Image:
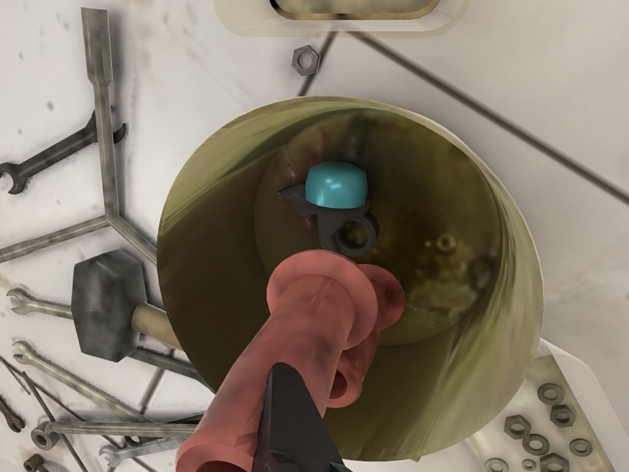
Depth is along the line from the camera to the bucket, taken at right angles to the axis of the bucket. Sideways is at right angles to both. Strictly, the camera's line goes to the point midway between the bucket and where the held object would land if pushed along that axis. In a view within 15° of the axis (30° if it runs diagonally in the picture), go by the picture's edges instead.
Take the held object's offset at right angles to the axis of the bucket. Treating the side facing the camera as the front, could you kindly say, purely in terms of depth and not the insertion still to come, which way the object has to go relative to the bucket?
Toward the back

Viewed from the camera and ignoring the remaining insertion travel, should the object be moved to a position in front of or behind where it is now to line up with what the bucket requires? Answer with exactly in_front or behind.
behind

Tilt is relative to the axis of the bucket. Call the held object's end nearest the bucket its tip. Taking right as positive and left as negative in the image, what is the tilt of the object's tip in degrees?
-4°
